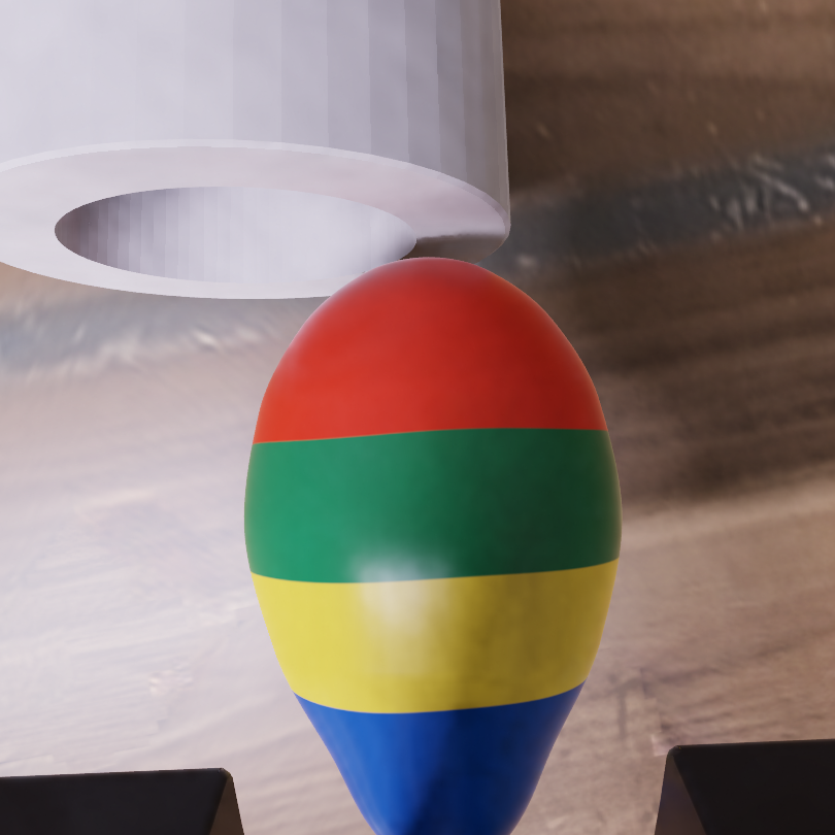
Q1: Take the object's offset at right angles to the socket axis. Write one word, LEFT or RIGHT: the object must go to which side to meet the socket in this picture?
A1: LEFT
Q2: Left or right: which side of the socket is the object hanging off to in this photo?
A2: right
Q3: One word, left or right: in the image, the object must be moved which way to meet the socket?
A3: left
